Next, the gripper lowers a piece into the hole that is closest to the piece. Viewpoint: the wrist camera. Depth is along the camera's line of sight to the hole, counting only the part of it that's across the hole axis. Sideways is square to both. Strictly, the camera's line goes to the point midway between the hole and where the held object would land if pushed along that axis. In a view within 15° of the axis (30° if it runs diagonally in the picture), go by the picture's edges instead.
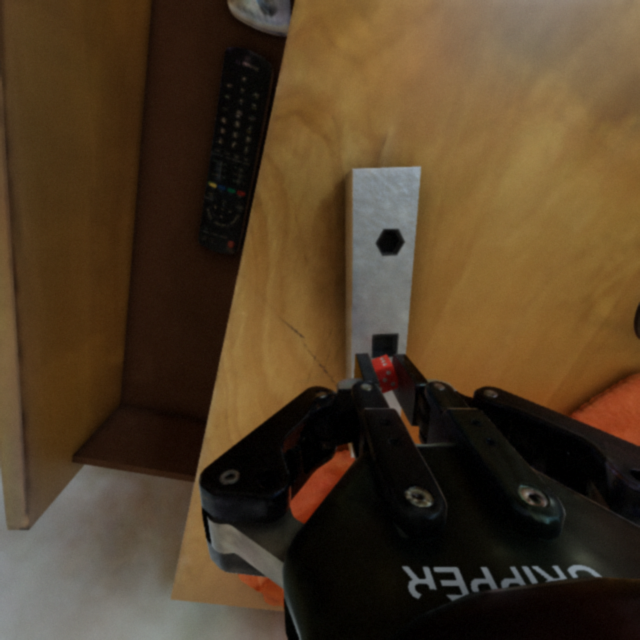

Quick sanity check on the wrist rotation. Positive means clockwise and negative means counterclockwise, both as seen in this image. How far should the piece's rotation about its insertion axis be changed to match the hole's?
21°
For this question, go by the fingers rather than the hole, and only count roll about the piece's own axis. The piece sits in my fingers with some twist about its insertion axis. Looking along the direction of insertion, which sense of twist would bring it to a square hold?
Clockwise
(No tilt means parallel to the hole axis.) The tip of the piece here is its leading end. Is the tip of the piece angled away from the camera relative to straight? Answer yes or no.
yes
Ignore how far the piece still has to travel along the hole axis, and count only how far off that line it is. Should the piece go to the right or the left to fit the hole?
It should go to the right.
